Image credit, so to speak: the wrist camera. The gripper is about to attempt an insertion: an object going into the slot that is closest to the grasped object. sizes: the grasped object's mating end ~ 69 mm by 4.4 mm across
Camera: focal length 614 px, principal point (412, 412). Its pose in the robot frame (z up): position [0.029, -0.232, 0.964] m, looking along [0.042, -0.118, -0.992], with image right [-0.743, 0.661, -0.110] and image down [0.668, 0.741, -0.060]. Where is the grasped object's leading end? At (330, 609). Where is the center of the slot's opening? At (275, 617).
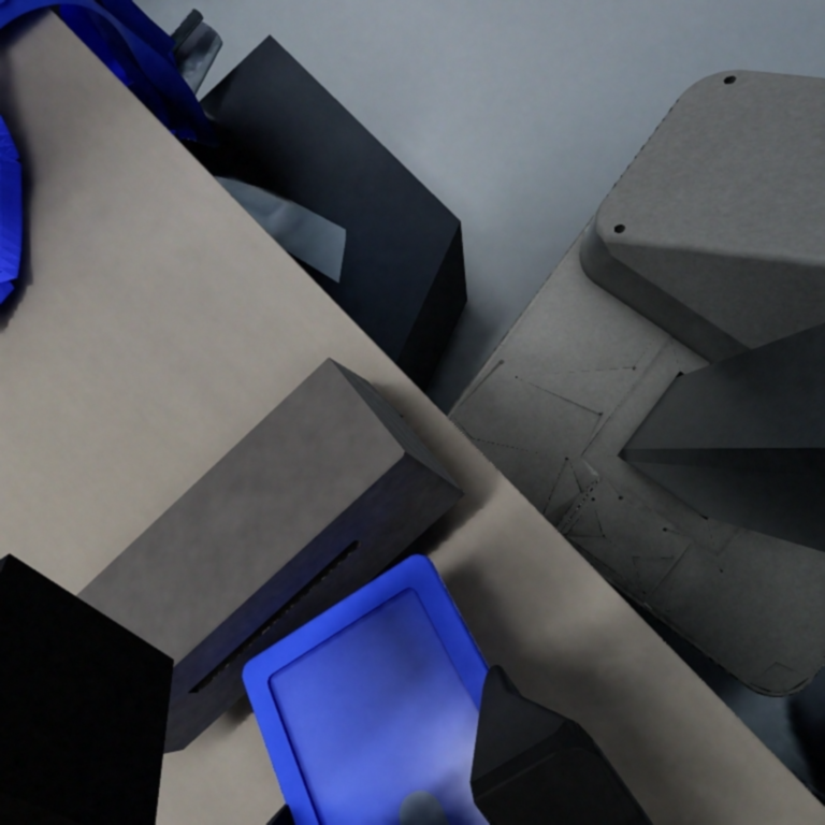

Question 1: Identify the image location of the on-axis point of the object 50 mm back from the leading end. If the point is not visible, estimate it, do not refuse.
(405, 779)

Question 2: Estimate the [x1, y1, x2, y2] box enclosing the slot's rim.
[186, 539, 363, 693]

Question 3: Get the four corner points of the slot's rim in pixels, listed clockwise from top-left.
(186, 693), (355, 539), (363, 542), (199, 692)

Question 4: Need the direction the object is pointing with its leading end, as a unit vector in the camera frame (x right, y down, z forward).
[-0.46, -0.77, 0.45]

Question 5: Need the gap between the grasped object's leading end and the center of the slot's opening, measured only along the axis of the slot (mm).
7.4 mm

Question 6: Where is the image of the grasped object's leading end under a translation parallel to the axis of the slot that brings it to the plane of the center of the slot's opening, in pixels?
(318, 589)

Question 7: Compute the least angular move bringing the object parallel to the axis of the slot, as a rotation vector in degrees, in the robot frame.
[2, -3, 8]

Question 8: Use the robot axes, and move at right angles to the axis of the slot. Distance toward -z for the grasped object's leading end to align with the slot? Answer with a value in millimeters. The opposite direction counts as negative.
-5.5

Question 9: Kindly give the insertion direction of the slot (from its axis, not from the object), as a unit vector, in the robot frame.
[0.00, -0.92, -0.39]

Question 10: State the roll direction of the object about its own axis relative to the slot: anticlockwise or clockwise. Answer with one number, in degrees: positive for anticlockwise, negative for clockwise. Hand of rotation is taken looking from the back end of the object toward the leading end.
-1

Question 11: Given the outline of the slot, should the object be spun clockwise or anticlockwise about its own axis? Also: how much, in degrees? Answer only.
Anticlockwise, 1 deg

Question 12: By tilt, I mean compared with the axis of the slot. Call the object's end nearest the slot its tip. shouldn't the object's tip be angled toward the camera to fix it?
no

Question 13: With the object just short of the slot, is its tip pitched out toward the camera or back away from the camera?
Out toward the camera
